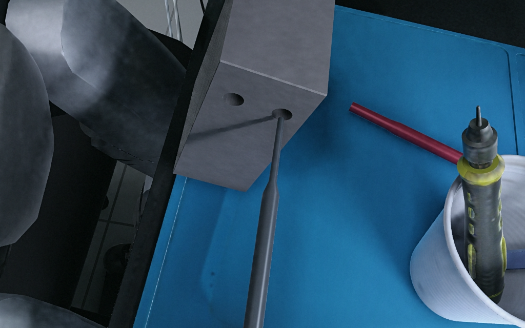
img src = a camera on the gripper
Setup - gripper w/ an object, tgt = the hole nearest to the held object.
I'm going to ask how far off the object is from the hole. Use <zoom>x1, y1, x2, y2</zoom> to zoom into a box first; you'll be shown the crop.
<zoom>250, 110, 350, 210</zoom>
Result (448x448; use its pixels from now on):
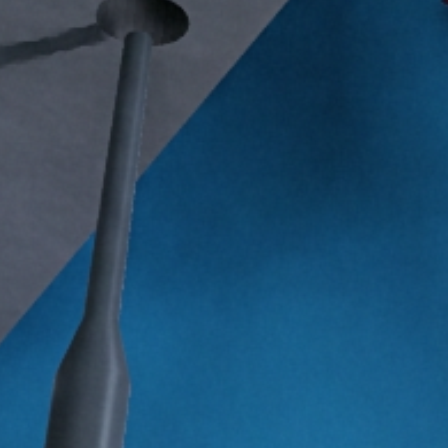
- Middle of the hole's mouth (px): (142, 19)
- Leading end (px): (138, 40)
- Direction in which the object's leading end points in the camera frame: [0.13, -0.83, 0.54]

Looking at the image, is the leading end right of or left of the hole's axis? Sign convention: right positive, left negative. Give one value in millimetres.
-0.1

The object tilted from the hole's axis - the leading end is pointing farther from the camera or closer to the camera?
Farther
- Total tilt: 5.0°
